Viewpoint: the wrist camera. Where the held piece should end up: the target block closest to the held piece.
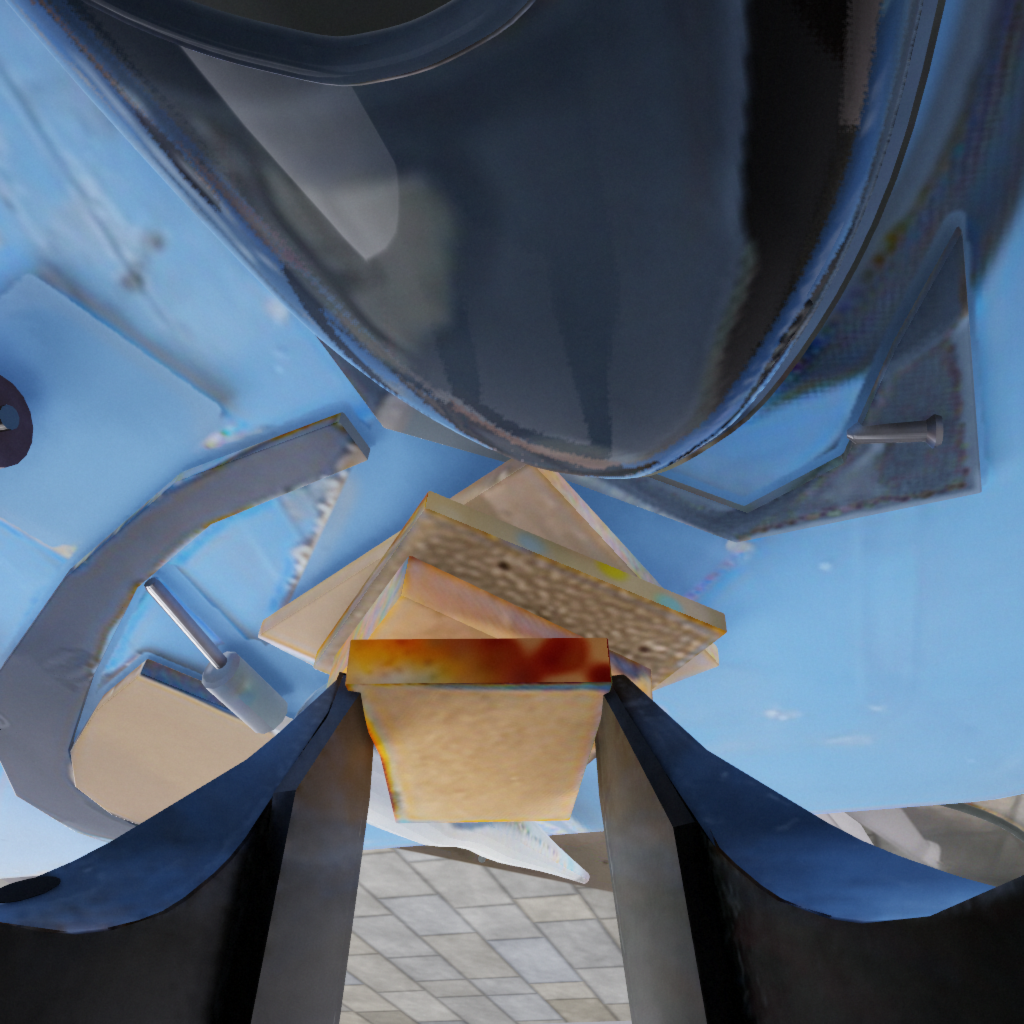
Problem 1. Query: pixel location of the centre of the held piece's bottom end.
[481, 721]

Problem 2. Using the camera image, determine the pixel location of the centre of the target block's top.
[493, 700]

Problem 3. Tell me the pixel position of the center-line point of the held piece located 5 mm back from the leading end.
[481, 747]

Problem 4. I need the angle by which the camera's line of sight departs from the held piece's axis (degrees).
63°

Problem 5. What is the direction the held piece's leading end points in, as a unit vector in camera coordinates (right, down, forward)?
[-0.02, -0.76, 0.65]

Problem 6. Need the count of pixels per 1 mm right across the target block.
5.4

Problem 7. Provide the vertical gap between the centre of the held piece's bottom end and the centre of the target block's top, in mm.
5.7 mm

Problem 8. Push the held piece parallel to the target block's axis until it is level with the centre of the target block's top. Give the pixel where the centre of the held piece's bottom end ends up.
[484, 693]

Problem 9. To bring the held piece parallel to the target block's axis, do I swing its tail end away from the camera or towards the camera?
Towards

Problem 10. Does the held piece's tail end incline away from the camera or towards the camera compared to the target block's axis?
Away

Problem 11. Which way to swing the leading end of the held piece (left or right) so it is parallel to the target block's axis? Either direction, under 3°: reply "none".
Right

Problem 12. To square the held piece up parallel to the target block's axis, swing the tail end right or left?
Left

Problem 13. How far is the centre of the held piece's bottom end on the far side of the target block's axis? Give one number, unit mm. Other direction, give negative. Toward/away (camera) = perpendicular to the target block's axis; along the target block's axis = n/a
-2.1

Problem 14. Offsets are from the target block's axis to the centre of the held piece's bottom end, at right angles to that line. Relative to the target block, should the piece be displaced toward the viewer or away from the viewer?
Away from the viewer
